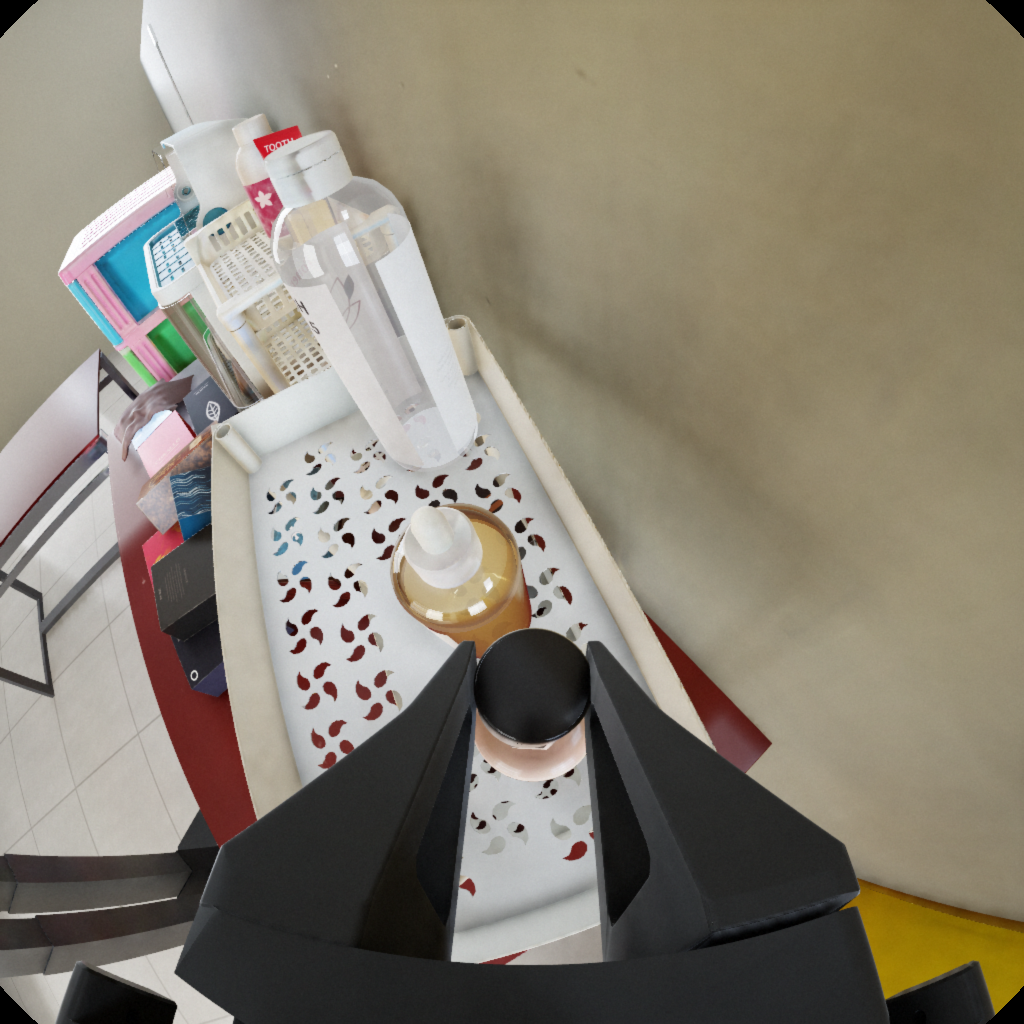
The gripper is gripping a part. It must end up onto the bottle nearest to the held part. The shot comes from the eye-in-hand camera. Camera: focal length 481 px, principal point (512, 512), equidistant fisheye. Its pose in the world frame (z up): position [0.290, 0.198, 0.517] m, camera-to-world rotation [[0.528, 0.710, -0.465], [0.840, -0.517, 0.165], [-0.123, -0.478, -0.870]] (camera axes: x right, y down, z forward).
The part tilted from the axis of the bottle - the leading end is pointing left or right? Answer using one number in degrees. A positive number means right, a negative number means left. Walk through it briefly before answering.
Leading end at (528, 697)
10 mm back along its center line: (528, 691)
If it were straight, that would be at (524, 692)
The difference has a component of 4.3 px right
At about 4.27 px/mm, that's 4.3 / 4.27 = 1.0 mm
Its back end leans asin(1.0 / 10) = 6° that way, so its leading end points left
Answer: -6
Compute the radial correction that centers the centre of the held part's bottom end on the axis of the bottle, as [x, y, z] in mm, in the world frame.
[2.2, -2.1, 0.0]
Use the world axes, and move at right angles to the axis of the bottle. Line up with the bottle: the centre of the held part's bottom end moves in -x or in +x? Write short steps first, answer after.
Move right ≈ -0.6 mm, along [0.53, 0.85, 0.00]
Move down in the image ≈ 3.0 mm, along [0.85, -0.53, 0.00]
x: -0.6 × 0.53 + 3.0 × 0.85 = 2.2 mm
Answer: +x
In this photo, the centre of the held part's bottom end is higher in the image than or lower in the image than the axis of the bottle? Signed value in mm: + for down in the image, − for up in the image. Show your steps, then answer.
Leading end at (528, 697), bottle at (528, 711)
Gap along the axis ≈ 7.0 mm
Pushed straight on, it lands at (530, 700)
Its miss has a component of 10.8 px up in the image
Scale that way ≈ 3.63 px/mm
Offset = 10.8 / 3.63 = 3.0 mm
Answer: -3.0
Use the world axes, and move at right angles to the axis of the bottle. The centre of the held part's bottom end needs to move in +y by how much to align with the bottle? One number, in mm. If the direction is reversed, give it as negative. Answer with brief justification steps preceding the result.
Move right ≈ -0.6 mm, along [0.53, 0.85, 0.00]
Move down in the image ≈ 3.0 mm, along [0.85, -0.53, 0.00]
y: -0.6 × 0.85 + 3.0 × -0.53 = -2.1 mm
Answer: -2.1
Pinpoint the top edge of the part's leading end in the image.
(527, 647)
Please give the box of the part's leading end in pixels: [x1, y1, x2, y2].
[476, 647, 580, 748]
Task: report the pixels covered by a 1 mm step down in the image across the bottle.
3.6
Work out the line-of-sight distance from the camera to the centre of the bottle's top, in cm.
13.2 cm
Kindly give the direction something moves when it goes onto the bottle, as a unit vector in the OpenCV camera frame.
[0.12, 0.48, 0.87]
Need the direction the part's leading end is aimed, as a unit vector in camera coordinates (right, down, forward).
[0.02, 0.49, 0.87]
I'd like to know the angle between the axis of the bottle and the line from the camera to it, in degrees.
7
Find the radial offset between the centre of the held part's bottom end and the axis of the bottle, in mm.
3.0
